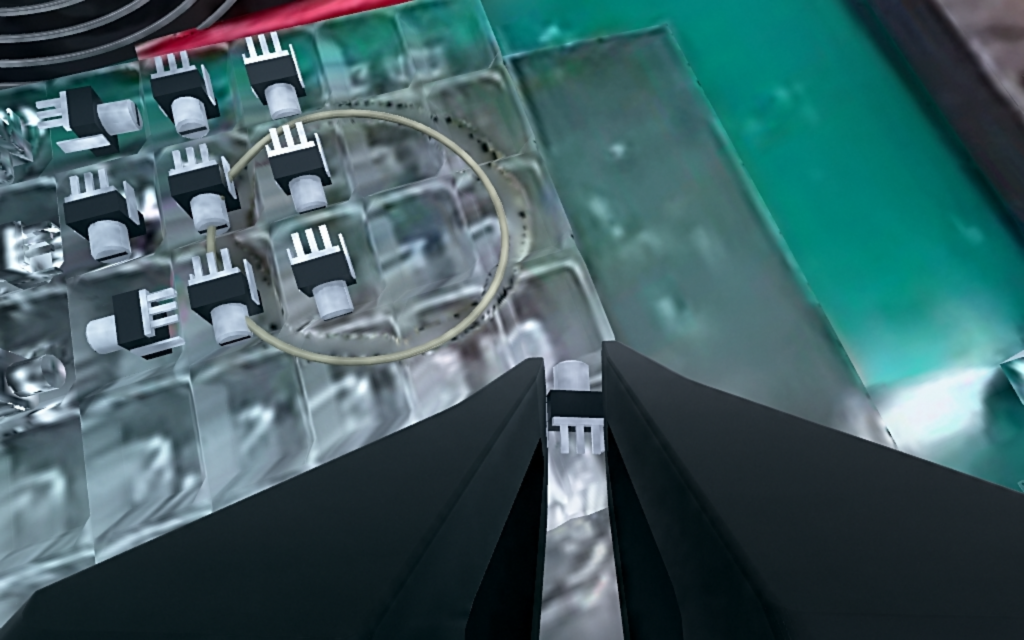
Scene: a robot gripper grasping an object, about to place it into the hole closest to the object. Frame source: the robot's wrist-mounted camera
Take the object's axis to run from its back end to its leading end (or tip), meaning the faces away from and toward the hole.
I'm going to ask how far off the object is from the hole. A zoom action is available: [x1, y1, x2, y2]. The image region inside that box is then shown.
[430, 300, 750, 620]
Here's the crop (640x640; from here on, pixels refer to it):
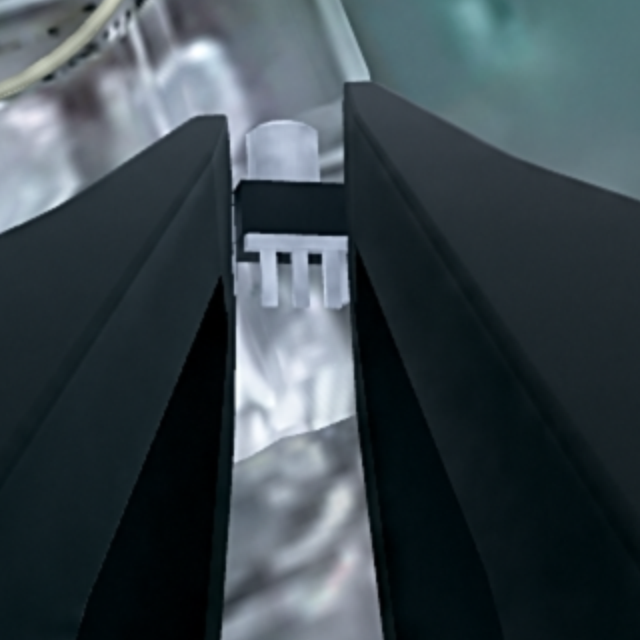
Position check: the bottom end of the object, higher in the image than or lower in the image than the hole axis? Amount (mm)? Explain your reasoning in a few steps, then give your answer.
Leading end at (274, 238), hole at (331, 265)
Gap along the axis ≈ 1.6 mm
Pushed straight in, it lands at (271, 241)
Its miss has a component of 23.9 px toward the top of the picture
Scale that way ≈ 11.06 px/mm
Offset = 23.9 / 11.06 = 2.2 mm
Answer: Higher, 2.2 mm
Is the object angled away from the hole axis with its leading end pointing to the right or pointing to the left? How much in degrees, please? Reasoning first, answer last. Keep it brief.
Leading end at (274, 238)
10 mm back along its center line: (299, 206)
If it were straight, that would be at (290, 216)
The difference has a component of 9.7 px to the right
At about 12.15 px/mm, that's 9.7 / 12.15 = 0.8 mm
Its back end leans asin(0.8 / 10) = 5° that way, so its leading end points to the left
Answer: Left, 5 degrees
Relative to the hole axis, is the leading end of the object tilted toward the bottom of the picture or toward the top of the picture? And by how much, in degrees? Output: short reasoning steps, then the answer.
Leading end at (274, 238)
10 mm back along its center line: (299, 206)
If it were straight, that would be at (290, 216)
The difference has a component of 9.5 px toward the top of the picture
At about 12.11 px/mm, that's 9.5 / 12.11 = 0.8 mm
Its back end leans asin(0.8 / 10) = 5° that way, so its leading end points toward the bottom of the picture
Answer: Down, 5 degrees
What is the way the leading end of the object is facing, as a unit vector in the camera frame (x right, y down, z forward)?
[-0.13, 0.41, 0.90]
